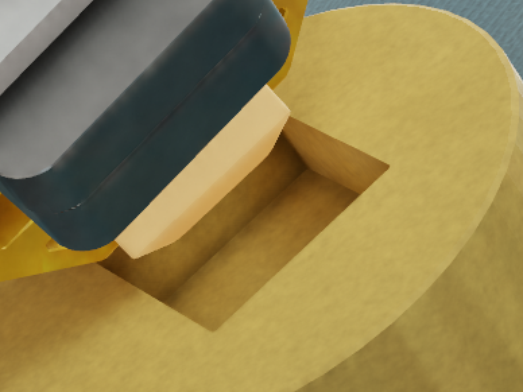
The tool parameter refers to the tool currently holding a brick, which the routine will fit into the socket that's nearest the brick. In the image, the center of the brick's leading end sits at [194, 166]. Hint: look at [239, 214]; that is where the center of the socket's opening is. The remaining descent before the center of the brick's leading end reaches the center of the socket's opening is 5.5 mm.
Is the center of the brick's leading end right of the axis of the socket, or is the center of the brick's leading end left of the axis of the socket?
Left
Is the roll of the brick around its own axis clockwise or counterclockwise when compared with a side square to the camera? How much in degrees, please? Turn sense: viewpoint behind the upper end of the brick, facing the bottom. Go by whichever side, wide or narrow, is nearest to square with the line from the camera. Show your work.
Across its bottom, its midline runs from [129, 227] to [259, 105]
Square to the camera, that would run from [129, 228] to [259, 105]
So it's rolled about 0°
Final answer: 0°
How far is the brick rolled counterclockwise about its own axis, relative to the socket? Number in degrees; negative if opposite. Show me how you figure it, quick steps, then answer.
Across its bottom, its midline runs from [129, 227] to [259, 105]
Matched to the socket, that would run from [136, 233] to [252, 100]
So it's rolled about 11° clockwise
Final answer: -11
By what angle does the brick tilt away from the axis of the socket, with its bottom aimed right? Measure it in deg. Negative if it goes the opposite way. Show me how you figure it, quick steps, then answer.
Bottom at [194, 166]
10 mm back along its center line: [155, 125]
If it were straight, that would be at [162, 121]
The difference has a component of 8.1 px left
At about 6.55 px/mm, that's 8.1 / 6.55 = 1.2 mm
Its upper end leans asin(1.2 / 10) = 7° that way, so its bottom points right
Final answer: +7
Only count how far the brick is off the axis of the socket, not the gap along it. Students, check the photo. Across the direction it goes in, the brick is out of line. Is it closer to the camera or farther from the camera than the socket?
Farther
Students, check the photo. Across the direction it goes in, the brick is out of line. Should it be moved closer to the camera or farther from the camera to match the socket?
Closer
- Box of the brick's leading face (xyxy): [100, 74, 292, 262]
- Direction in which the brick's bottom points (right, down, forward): [0.63, 0.63, 0.45]
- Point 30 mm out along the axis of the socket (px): [140, 75]
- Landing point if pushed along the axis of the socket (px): [212, 191]
